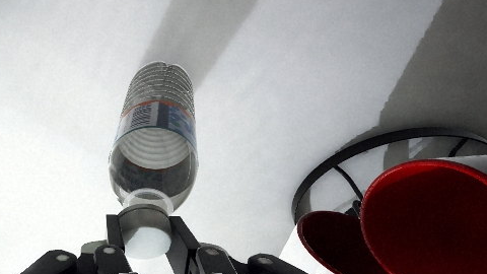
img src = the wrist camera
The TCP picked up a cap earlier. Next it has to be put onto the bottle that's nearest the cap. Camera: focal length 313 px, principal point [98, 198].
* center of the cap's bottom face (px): [141, 223]
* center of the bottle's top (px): [147, 208]
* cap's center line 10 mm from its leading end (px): [143, 237]
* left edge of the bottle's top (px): [122, 205]
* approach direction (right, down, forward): [0.19, -0.67, 0.72]
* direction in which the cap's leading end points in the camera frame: [0.02, -0.68, 0.73]
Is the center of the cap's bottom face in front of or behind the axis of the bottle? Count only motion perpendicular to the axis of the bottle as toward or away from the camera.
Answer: in front
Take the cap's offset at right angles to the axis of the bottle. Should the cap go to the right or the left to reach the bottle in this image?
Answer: The right
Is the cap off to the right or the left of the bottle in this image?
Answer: The left
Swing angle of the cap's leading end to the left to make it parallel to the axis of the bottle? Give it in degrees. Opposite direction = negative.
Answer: -10
